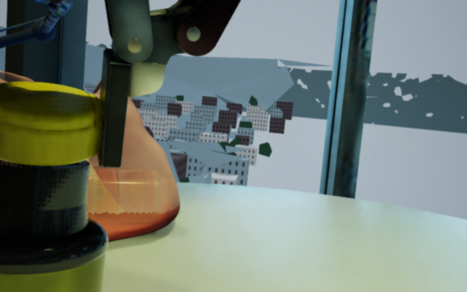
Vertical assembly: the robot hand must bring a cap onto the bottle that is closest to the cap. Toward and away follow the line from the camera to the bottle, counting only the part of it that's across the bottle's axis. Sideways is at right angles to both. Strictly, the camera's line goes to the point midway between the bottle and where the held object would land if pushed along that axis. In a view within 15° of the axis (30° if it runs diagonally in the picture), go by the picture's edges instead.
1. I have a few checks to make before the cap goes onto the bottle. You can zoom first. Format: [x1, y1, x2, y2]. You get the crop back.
[0, 60, 140, 200]
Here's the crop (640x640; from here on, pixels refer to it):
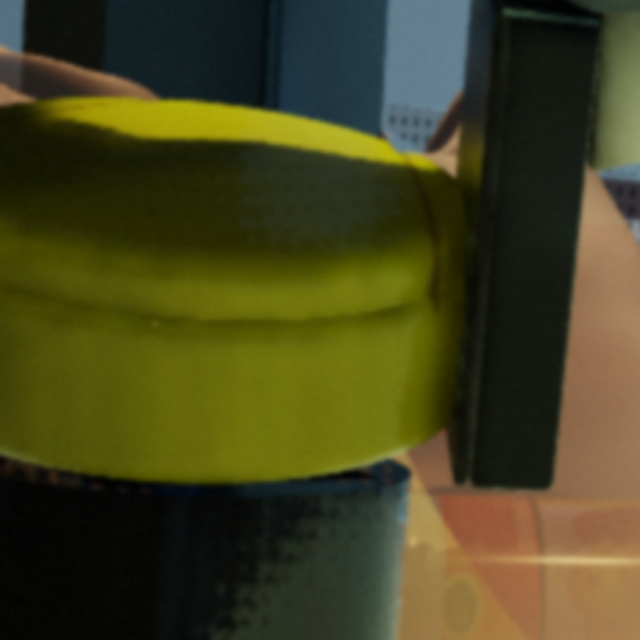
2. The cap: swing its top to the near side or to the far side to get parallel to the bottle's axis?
far side
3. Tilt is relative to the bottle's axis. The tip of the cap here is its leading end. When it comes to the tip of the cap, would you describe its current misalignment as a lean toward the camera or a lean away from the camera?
Away
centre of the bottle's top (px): [186, 457]
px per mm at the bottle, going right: 14.3
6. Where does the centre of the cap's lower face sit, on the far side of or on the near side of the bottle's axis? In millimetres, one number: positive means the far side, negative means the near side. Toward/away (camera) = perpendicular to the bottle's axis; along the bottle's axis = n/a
+0.9
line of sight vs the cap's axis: 67°
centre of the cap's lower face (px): [191, 368]
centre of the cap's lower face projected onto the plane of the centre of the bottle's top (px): [186, 456]
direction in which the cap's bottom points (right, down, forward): [-0.21, 0.92, 0.34]
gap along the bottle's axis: 6.8 mm
